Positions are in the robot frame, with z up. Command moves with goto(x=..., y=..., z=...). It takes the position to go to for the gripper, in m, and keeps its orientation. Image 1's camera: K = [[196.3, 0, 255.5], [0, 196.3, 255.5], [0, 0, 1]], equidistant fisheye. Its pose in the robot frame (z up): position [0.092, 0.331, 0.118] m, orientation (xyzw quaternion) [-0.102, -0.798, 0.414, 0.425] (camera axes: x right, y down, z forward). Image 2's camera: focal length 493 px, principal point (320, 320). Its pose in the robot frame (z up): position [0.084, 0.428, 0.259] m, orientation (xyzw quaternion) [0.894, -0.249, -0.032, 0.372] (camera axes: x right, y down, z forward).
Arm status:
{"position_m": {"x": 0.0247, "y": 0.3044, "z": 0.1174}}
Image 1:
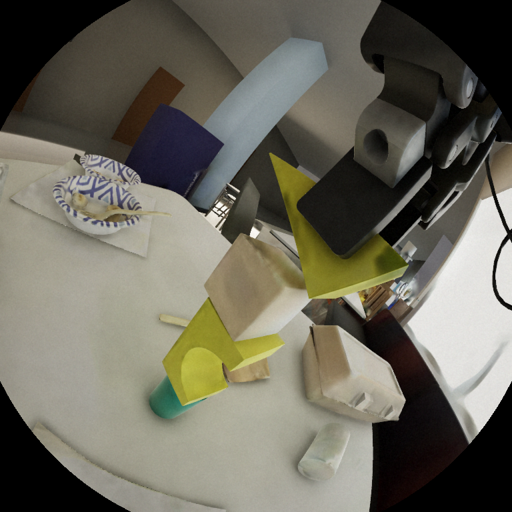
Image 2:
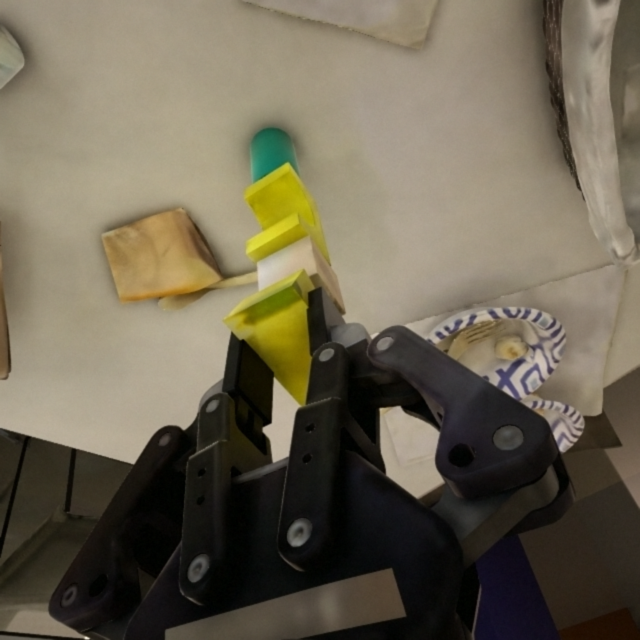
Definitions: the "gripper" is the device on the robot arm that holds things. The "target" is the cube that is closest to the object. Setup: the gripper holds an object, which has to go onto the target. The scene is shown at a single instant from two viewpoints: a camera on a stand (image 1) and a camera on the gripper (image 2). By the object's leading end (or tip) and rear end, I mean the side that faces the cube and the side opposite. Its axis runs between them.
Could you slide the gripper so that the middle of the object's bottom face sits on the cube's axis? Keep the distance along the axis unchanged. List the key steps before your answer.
Now at {"x": 0.0247, "y": 0.3044, "z": 0.1174}
Move by {"x": 0.0032, "y": 0.0060, "z": 0.0000}
x: 0.0247 + 0.0032 = 0.0279
y: 0.3044 + 0.0060 = 0.3104
z: 0.1174 + 0.0000 = 0.1174
Answer: goto(x=0.0279, y=0.3104, z=0.1174)
